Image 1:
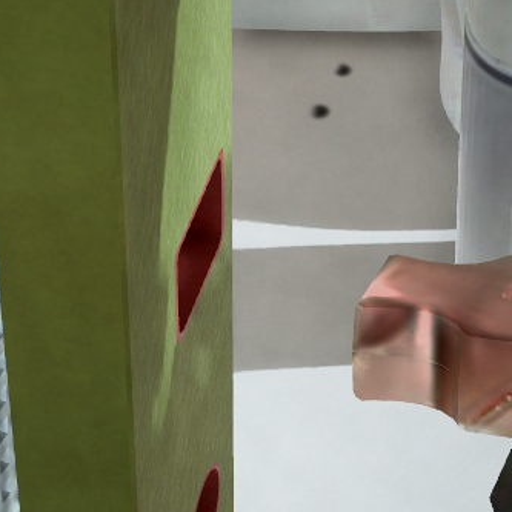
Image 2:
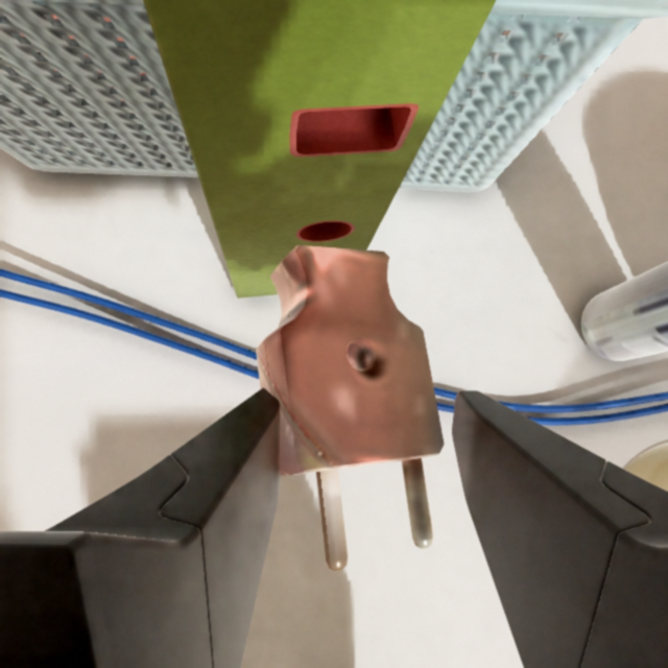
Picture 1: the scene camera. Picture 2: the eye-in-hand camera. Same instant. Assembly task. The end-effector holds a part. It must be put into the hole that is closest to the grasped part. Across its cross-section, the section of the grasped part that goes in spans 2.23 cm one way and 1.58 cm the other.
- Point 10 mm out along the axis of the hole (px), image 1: [264, 258]
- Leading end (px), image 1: [368, 325]
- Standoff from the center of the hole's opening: 27.7 mm
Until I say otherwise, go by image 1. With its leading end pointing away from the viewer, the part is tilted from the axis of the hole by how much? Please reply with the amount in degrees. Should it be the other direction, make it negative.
5
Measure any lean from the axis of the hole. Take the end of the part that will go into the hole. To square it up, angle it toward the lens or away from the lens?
Toward the lens
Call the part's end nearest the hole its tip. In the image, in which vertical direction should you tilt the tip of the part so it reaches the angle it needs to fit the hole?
Up
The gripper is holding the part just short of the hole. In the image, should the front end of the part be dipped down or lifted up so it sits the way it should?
up
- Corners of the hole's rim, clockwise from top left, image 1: [221, 153], [222, 238], [178, 341], [176, 255]
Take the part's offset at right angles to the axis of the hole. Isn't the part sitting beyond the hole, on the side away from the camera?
No
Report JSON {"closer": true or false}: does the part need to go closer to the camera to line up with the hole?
{"closer": false}
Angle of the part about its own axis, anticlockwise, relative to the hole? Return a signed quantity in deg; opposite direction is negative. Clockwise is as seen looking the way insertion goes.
-20
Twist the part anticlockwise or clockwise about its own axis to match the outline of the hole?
Anticlockwise
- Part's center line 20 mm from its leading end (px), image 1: [506, 338]
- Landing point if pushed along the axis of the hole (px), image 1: [185, 290]
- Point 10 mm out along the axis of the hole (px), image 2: [356, 175]
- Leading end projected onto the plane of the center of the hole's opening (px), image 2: [312, 138]
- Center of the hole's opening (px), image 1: [200, 246]
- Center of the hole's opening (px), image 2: [350, 132]
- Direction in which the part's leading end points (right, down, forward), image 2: [-0.14, -0.95, 0.27]
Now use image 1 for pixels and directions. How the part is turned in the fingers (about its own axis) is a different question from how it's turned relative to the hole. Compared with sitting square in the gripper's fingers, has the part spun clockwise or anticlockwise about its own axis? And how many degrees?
Clockwise, 23 degrees
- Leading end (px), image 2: [328, 260]
